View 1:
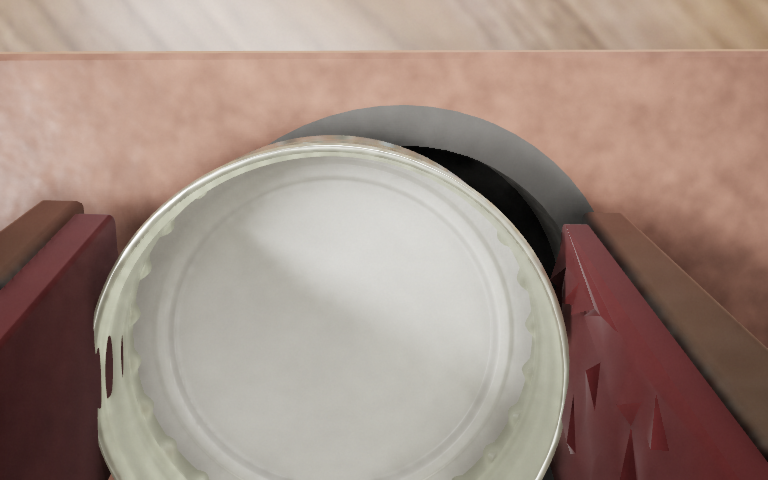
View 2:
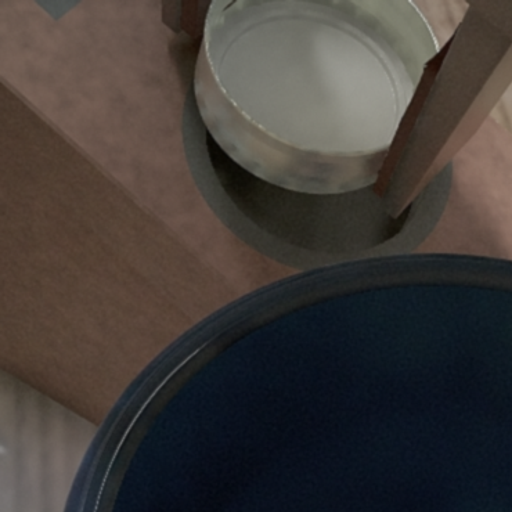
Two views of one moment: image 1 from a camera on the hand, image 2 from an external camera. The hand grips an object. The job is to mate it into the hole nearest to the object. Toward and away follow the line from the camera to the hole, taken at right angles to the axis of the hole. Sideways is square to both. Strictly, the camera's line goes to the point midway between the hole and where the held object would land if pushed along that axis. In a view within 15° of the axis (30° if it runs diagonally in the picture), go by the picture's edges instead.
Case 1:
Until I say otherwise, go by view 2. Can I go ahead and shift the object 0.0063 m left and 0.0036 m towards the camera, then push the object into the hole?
No. That move goes the wrong way. Swing the object's back end 6° right and 3° towards the camera, pivoting on its leading end. Shift the object 0.0063 m right and 0.0036 m towards the camera. Then push it straight in.
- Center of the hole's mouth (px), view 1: x=398, y=342
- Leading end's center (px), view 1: x=334, y=334
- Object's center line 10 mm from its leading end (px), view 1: x=331, y=370
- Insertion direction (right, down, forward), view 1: [-0.15, -0.22, 0.96]
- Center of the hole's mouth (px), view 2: x=322, y=142
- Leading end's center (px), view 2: x=307, y=96
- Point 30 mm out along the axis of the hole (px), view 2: x=384, y=56
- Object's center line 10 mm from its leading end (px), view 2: x=321, y=62
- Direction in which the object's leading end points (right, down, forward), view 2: [-0.31, 0.44, 0.84]
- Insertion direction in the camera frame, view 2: [-0.38, 0.34, 0.86]
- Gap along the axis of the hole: 0.0036 m
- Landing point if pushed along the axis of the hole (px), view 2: x=301, y=106
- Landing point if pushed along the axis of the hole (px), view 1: x=331, y=322
